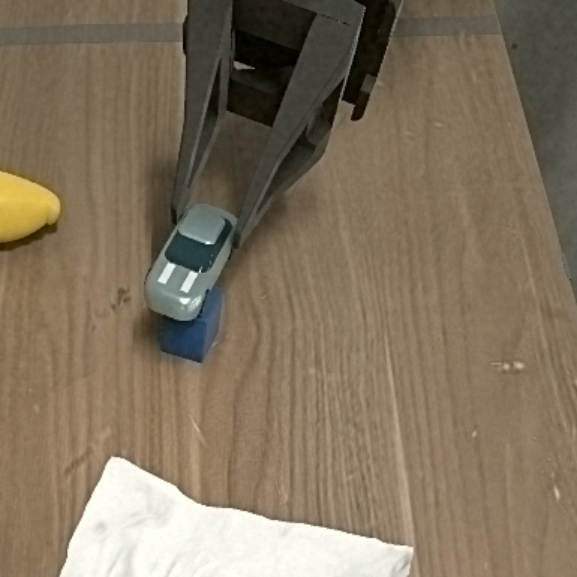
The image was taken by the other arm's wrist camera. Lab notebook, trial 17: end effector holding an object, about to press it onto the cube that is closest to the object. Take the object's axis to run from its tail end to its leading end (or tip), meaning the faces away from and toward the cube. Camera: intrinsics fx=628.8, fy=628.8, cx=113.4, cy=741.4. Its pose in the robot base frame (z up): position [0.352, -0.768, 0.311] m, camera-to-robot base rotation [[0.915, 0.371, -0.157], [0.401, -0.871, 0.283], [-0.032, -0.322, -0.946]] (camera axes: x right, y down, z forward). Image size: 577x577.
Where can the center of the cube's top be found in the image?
(193, 298)
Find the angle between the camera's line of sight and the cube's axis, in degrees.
54.0°
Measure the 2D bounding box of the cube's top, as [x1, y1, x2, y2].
[161, 275, 225, 321]
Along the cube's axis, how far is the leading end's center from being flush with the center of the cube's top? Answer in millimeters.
3.5 mm
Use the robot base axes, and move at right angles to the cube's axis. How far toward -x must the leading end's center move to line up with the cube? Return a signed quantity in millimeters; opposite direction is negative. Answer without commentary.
-6.5
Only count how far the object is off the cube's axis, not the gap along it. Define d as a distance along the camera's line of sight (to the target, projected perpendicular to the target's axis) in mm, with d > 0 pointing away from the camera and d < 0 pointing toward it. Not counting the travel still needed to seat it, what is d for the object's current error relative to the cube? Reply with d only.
12.6
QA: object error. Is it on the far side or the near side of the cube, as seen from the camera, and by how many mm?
Far side, 12.6 mm
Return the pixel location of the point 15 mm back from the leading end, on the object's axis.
(195, 244)
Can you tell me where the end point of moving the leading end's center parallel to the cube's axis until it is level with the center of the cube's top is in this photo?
(189, 281)
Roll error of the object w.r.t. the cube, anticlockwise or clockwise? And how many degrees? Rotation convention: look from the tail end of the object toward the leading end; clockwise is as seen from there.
Anticlockwise, 0.2°
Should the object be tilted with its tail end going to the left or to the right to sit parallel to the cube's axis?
Left
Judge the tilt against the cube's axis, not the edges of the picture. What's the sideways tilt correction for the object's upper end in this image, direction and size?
Left, 5.5°
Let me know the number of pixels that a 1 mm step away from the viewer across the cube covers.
1.4
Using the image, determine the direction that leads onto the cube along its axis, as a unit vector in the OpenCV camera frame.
[0.03, 0.32, 0.95]
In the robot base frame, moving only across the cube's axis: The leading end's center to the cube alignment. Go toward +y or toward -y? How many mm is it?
-y, 11.1 mm
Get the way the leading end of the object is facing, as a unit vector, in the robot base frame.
[-0.10, 0.00, -0.99]
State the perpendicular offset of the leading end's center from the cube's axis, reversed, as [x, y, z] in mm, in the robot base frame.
[6.5, -11.1, 0.0]
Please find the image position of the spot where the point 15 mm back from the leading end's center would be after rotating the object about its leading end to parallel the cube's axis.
(192, 243)
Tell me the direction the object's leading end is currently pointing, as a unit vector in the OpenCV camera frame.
[-0.06, 0.28, 0.96]
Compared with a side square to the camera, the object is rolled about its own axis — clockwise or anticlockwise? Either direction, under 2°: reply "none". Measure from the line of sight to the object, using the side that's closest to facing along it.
Clockwise
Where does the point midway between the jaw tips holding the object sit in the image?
(204, 229)
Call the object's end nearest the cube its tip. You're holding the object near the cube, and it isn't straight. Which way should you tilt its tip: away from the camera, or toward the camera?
toward
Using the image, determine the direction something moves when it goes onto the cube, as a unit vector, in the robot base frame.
[0.00, 0.00, -1.00]
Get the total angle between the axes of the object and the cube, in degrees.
5.9°
